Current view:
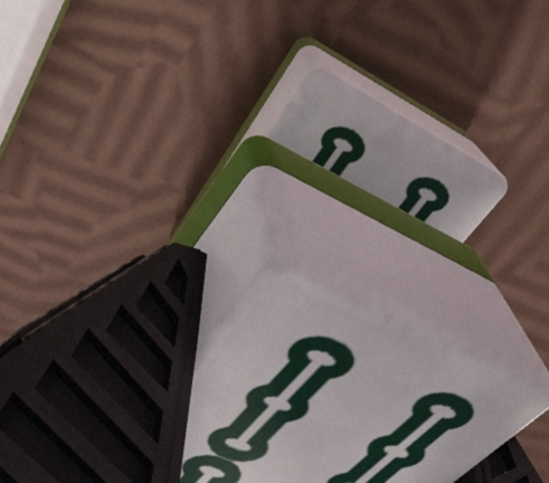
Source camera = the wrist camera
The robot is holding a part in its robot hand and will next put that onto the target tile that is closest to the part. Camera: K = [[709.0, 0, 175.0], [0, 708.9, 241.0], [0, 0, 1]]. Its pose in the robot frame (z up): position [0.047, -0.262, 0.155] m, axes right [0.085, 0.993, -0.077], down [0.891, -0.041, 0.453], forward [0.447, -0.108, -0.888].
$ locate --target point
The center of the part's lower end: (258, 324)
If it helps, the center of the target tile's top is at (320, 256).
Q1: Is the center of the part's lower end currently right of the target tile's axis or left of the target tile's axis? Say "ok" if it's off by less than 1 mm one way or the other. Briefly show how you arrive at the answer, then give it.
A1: Leading end at (258, 324), target tile at (320, 256)
Gap along the axis ≈ 18.3 mm
Pushed straight on, it lands at (255, 261)
Its miss has a component of 65.4 px left
Scale that way ≈ 6.33 px/mm
Offset = 65.4 / 6.33 = 10.3 mm
Answer: Left
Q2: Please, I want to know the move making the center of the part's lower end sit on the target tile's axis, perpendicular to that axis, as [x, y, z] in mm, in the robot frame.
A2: [-0.5, 10.3, 0.0]
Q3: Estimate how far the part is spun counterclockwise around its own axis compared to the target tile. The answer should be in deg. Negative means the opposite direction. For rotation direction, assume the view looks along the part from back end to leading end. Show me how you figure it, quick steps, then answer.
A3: Across its leading end, its midline runs from (144, 274) to (360, 369)
Matched to the target tile, that would run from (143, 276) to (361, 368)
So it's rolled about 1° clockwise
Answer: -1
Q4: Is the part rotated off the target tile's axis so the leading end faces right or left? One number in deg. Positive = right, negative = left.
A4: -4
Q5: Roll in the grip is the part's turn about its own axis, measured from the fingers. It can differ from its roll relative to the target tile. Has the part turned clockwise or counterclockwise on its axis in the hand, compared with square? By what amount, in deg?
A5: 0 degrees
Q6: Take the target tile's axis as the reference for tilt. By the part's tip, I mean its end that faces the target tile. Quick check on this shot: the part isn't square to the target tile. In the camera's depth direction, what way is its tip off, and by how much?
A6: Toward the camera, 9°
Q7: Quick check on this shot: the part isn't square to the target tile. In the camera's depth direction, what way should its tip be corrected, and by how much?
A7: Away from the camera, 9°
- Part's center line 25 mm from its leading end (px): (283, 479)
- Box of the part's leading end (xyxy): [63, 123, 482, 464]
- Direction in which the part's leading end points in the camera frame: [-0.02, -0.58, 0.81]
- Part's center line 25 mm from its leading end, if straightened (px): (264, 455)
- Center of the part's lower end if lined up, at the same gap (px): (334, 319)
